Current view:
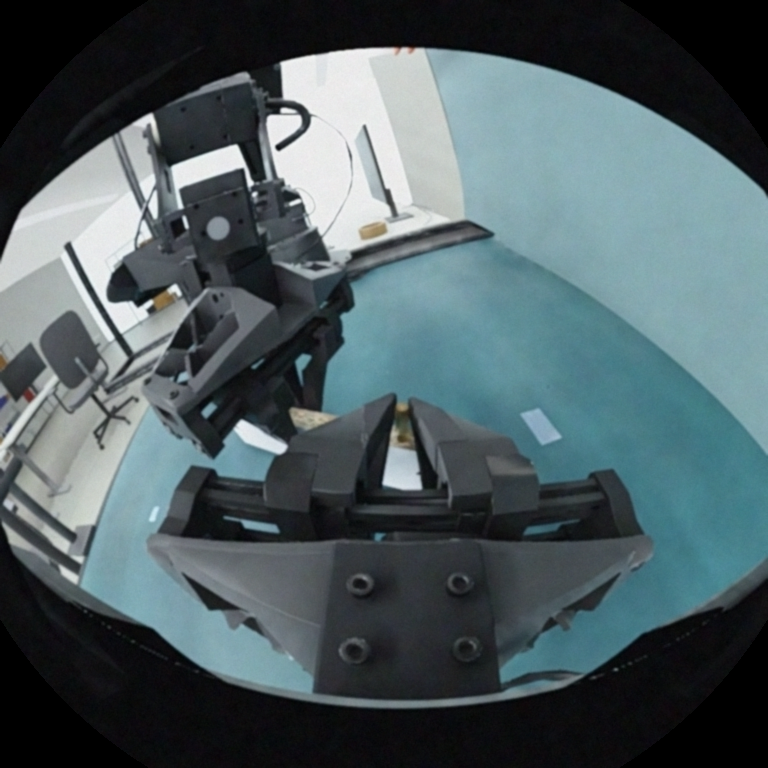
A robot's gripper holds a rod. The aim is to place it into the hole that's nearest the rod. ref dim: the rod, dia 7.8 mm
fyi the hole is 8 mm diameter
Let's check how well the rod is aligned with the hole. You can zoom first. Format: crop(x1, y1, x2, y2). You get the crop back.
crop(330, 370, 430, 470)
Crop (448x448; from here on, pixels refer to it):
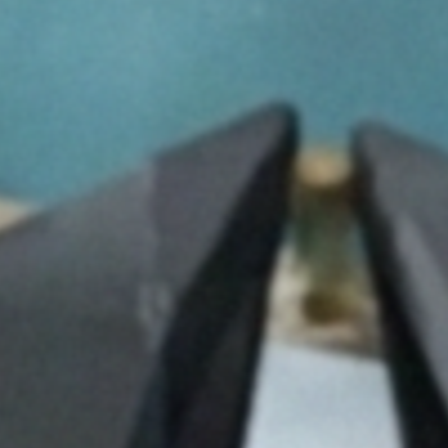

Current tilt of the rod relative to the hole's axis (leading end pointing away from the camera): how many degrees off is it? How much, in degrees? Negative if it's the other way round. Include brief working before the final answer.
If it were straight, the rod would be seen about 43° from end-on
It's seen about 30° from end-on
Its upper end leans 43 - 30 = 13° toward the camera, so its leading end points away from the camera
Answer: 13

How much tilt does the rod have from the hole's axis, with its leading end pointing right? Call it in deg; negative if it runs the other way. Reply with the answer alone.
-11

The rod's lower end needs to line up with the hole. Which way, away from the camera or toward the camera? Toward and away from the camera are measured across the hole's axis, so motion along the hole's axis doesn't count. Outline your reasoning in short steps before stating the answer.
Leading end at (320, 273), hole at (328, 304)
Gap along the axis ≈ 4.2 mm
Pushed straight in, it lands at (328, 293)
Its miss has a component of 10.1 px away from the camera
Scale that way ≈ 5.75 px/mm
Offset = 10.1 / 5.75 = 1.8 mm
Answer: toward
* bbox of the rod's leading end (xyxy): [292, 249, 348, 297]
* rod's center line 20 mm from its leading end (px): (323, 185)
